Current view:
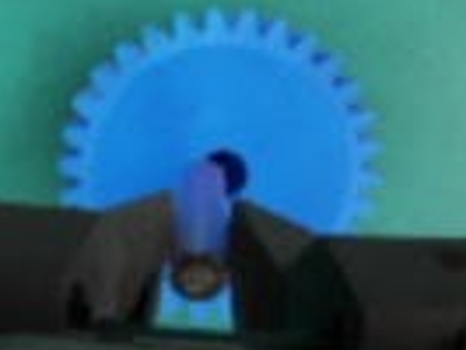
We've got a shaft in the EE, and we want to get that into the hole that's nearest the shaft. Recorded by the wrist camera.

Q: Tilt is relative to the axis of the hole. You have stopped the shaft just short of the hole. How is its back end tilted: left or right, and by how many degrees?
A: Left, 4°
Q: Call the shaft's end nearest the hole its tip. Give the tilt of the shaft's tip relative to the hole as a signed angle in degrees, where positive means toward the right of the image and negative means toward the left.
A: +4°
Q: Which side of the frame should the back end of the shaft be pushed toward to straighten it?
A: Right
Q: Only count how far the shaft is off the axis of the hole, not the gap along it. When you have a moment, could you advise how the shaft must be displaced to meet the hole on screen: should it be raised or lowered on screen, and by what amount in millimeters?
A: Lowered, 2 mm
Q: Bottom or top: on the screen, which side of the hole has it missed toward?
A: top
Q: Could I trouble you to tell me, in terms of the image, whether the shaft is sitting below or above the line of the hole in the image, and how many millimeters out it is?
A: Above, 2 mm
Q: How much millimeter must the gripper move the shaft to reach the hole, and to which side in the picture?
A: 6 mm to the right
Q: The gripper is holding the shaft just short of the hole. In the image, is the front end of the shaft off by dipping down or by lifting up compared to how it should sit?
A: up
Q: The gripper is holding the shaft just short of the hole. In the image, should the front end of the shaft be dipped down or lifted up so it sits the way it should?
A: down
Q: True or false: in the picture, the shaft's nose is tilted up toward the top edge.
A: True
